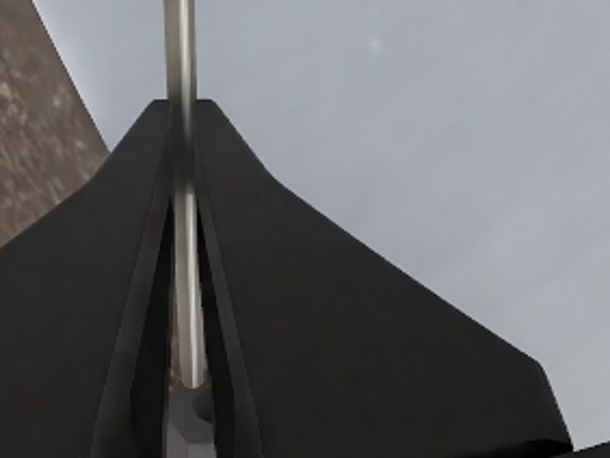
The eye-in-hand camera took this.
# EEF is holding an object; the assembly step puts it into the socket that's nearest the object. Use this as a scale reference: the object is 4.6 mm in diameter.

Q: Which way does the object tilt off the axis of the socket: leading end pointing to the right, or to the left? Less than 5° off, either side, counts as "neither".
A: neither
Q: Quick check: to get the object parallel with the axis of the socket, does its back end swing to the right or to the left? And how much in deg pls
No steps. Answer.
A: 1° right
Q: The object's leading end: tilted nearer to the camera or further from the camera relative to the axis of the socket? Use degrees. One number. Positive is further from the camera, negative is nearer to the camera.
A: 0
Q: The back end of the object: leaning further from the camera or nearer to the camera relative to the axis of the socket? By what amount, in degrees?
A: 0°
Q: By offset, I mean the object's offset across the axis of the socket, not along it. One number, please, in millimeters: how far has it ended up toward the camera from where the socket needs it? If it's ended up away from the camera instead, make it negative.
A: -3 mm
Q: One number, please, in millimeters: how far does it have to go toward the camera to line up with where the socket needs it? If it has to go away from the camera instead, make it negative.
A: +3 mm
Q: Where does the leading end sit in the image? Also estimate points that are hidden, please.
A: (192, 382)
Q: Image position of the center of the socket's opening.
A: (217, 405)
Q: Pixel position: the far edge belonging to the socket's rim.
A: (216, 387)
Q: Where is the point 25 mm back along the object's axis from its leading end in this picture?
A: (189, 298)
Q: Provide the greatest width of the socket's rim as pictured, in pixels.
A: 49
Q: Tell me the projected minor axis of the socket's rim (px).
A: 36
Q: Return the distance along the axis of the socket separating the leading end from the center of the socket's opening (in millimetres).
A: 5
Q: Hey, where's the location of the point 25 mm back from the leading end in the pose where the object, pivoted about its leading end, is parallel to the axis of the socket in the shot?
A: (191, 298)
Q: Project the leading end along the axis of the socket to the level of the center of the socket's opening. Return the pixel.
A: (193, 395)
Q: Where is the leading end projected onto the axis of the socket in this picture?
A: (217, 391)
